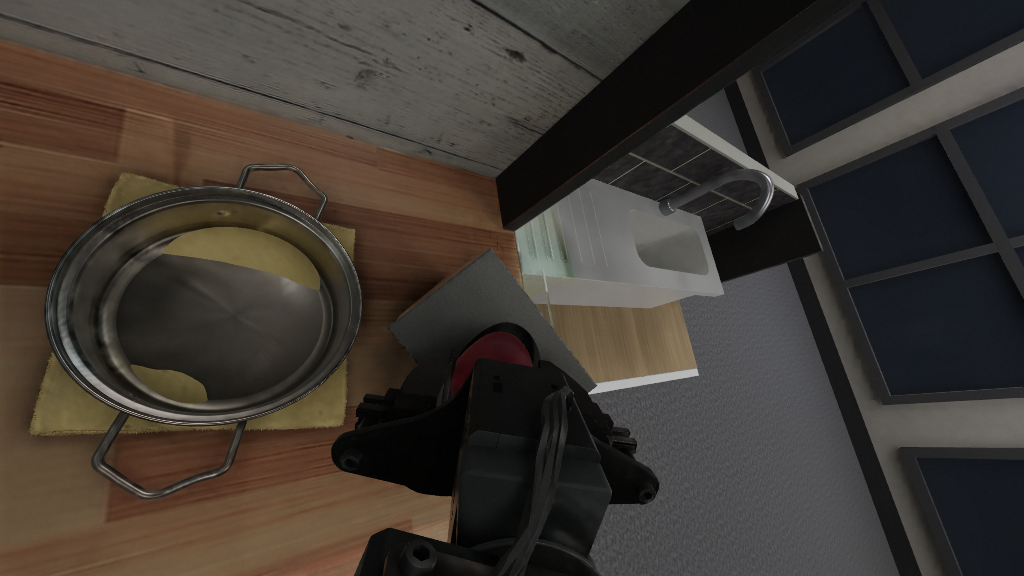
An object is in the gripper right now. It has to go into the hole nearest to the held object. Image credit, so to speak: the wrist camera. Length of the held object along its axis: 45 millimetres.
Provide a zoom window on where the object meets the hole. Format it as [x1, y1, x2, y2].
[380, 270, 580, 470]
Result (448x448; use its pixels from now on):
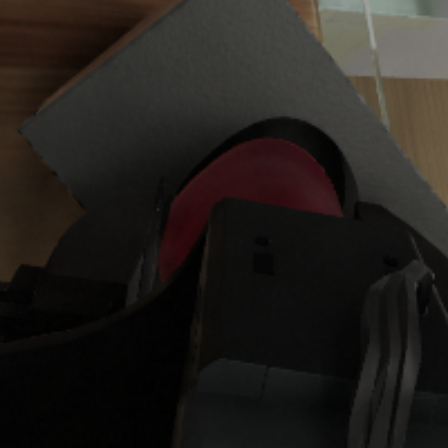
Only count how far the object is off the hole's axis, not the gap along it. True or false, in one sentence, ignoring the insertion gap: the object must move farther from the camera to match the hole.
False, it must not move farther from the camera.
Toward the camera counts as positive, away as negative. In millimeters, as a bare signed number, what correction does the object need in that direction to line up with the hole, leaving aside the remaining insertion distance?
2.5
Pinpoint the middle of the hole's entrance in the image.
[270, 215]
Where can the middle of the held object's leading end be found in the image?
[257, 232]
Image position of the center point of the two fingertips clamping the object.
[255, 246]
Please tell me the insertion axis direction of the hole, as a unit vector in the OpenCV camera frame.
[-0.09, -0.11, 0.99]
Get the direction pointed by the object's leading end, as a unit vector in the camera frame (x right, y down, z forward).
[-0.08, -0.09, 0.99]
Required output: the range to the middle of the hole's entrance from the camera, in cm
19.7 cm
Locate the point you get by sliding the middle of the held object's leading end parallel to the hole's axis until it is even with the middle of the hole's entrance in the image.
[256, 228]
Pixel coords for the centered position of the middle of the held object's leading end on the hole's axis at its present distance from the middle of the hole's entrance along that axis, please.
[271, 218]
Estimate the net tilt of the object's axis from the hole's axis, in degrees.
0.8
